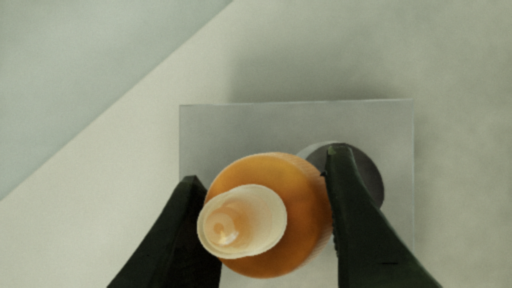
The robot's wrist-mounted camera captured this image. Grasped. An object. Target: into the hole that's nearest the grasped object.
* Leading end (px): [276, 211]
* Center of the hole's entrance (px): [330, 193]
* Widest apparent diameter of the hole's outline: 106 px
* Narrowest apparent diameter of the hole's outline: 102 px
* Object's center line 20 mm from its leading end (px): [256, 213]
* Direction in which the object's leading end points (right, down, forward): [0.27, 0.10, 0.96]
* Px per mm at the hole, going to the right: 3.1
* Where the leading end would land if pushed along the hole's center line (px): [294, 202]
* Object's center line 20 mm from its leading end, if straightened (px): [257, 221]
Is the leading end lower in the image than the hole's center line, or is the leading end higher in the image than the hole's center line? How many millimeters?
3.2 mm lower
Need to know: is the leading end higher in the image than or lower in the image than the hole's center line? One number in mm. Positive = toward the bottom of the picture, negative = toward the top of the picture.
3.2
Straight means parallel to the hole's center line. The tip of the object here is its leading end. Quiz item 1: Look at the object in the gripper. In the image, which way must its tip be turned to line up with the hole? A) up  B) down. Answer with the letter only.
A
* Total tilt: 5°
